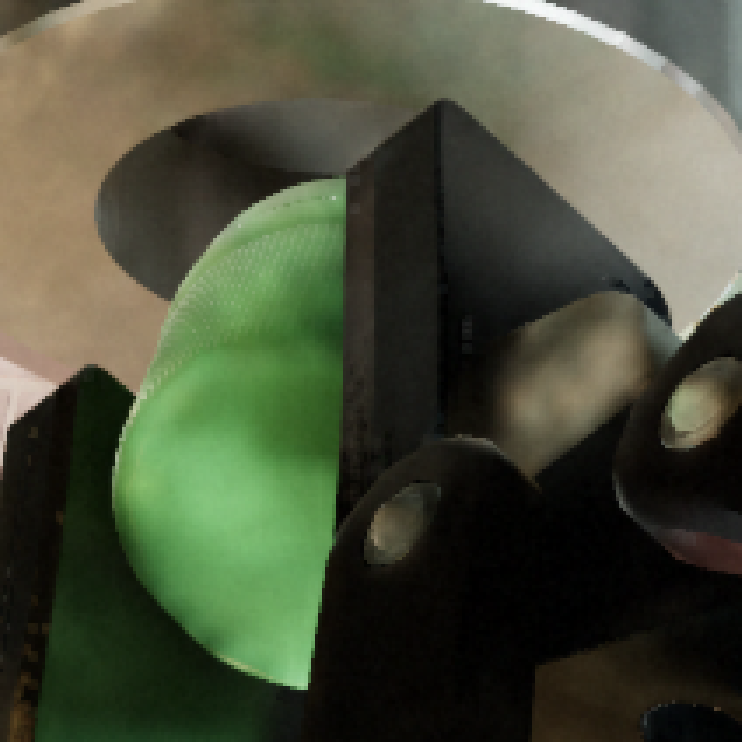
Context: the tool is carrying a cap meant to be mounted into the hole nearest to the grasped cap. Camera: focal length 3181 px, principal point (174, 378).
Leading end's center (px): (369, 349)
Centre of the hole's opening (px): (326, 226)
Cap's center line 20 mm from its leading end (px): (320, 502)
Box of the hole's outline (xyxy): [94, 99, 558, 337]
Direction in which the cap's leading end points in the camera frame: [0.20, -0.47, 0.86]
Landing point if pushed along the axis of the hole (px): (373, 228)
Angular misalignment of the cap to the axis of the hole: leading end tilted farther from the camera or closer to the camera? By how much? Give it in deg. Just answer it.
Farther, 33.6 deg
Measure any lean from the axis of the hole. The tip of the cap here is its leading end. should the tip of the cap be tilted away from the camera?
no
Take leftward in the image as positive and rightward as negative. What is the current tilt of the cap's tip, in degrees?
-7.9°
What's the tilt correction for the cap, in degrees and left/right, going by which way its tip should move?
7.9° left
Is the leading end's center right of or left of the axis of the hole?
Right
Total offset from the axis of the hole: 3.2 mm
